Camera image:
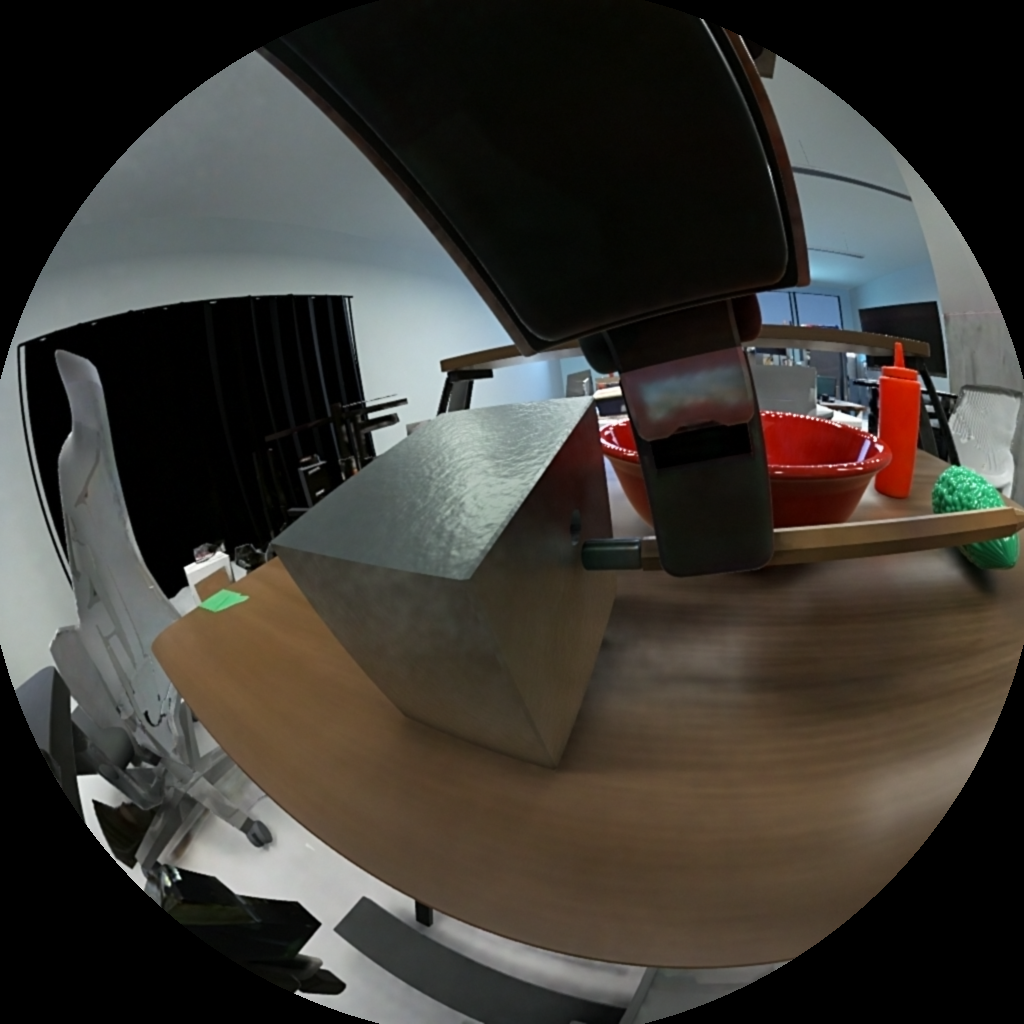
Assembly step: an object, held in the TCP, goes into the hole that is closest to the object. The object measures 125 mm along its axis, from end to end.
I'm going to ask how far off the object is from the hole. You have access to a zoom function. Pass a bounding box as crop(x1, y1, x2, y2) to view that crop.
crop(560, 460, 720, 620)
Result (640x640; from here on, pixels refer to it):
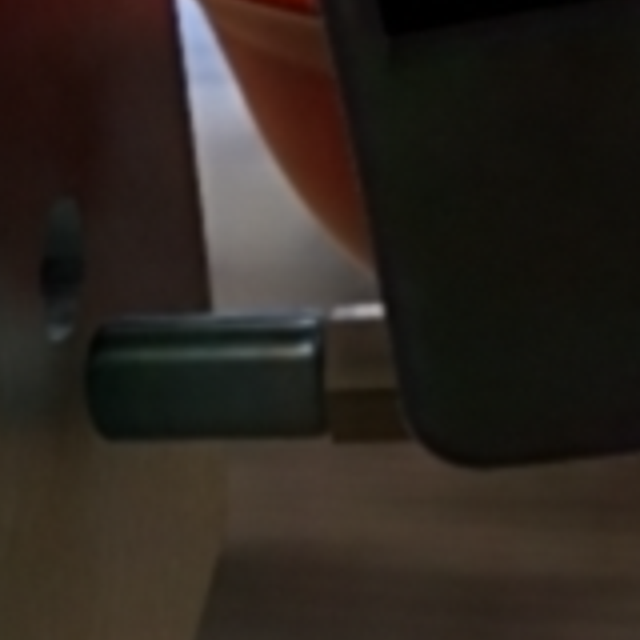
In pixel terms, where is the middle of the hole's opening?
(63, 268)
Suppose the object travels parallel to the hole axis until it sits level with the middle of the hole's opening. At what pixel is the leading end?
(77, 379)
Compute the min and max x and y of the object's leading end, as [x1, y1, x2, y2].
[78, 319, 118, 443]
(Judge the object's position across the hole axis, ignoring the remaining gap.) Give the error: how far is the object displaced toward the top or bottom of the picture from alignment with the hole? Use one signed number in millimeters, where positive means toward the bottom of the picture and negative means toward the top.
+6 mm
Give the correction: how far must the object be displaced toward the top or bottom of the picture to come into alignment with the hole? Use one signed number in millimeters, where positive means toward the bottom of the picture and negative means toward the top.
-6 mm
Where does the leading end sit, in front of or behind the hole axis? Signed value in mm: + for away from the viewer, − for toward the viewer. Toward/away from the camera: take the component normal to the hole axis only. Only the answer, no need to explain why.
4
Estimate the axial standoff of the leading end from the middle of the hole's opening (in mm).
1
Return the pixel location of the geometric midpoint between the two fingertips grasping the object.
(627, 379)
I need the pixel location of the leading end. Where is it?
(99, 381)
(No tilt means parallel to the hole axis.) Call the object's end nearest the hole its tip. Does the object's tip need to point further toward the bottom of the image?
No
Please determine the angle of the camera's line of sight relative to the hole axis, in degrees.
72.9
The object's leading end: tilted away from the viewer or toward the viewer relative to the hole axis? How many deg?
2.9 degrees away
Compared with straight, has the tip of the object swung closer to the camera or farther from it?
farther
